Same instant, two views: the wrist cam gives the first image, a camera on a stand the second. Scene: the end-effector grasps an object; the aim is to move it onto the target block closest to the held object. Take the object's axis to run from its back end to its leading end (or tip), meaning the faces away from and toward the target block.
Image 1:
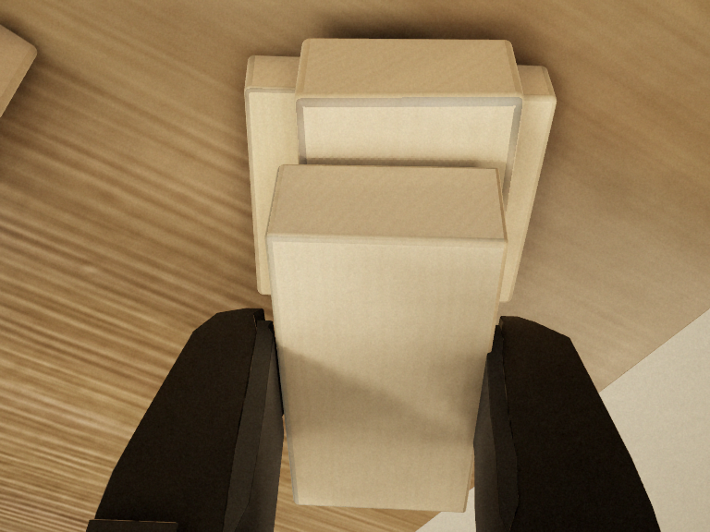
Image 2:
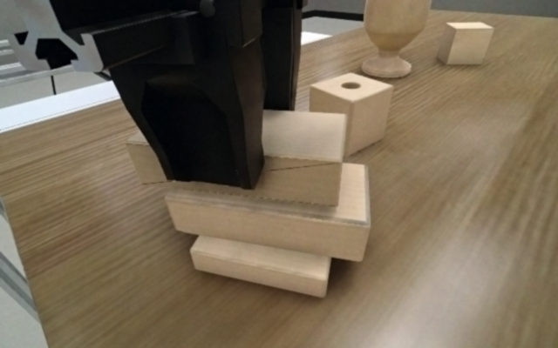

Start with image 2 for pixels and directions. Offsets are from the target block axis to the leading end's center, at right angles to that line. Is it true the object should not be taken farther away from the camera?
Yes
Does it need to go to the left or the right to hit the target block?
right
